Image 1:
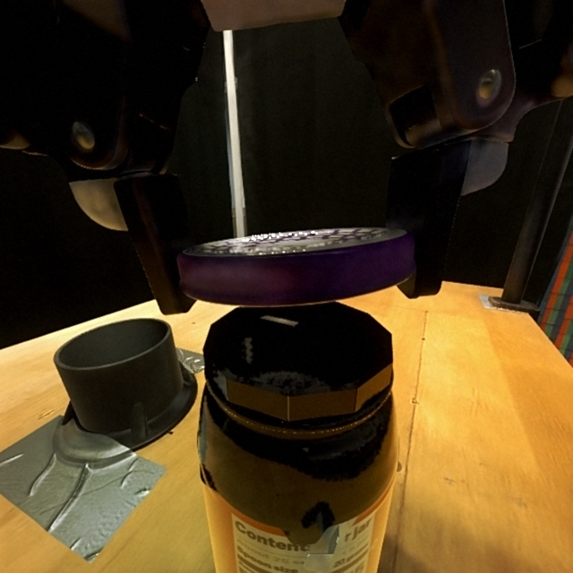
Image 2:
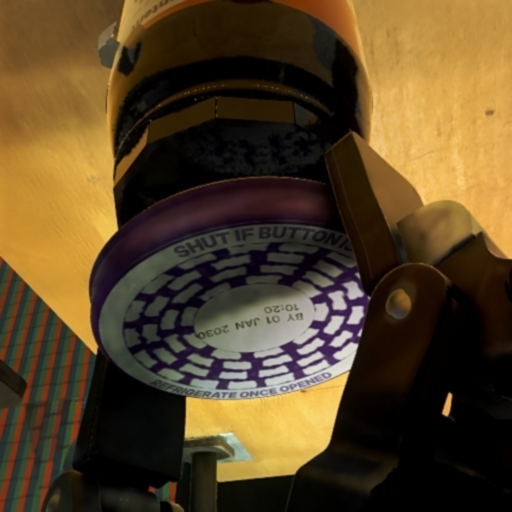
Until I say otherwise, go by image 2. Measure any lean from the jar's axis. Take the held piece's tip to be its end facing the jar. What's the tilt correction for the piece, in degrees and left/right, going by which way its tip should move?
5.1° right
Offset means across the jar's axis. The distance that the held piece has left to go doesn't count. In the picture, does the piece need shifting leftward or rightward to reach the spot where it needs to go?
It needs shifting leftward.
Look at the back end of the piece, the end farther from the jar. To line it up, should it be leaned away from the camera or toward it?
Away
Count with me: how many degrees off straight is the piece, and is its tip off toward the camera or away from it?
1.8 degrees, away from the camera.
